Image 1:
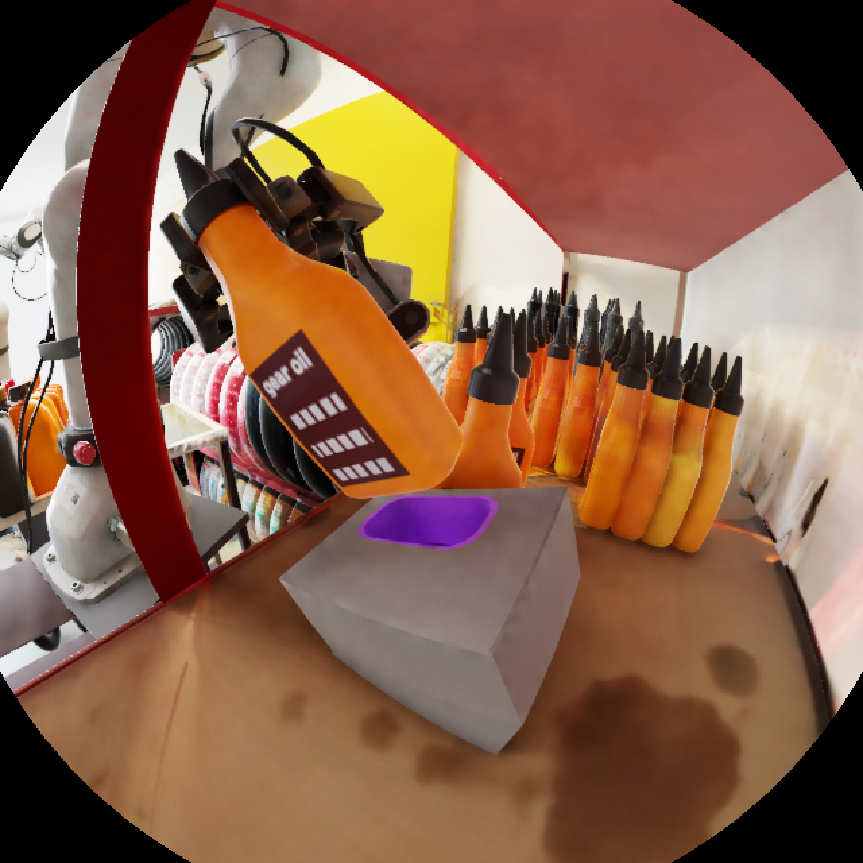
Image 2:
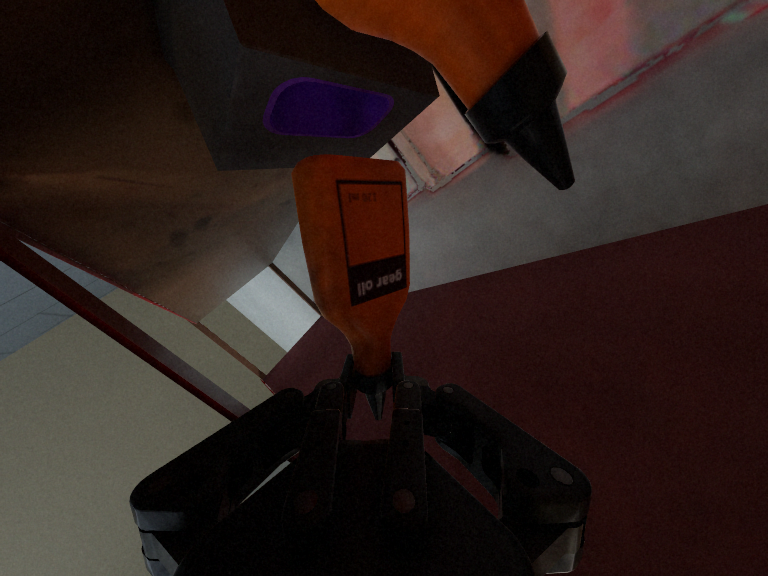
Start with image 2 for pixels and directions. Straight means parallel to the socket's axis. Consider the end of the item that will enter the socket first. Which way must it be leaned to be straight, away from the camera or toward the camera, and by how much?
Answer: Away from the camera, 8°
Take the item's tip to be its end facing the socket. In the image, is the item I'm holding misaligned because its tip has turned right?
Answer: Yes
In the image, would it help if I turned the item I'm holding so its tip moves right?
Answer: No
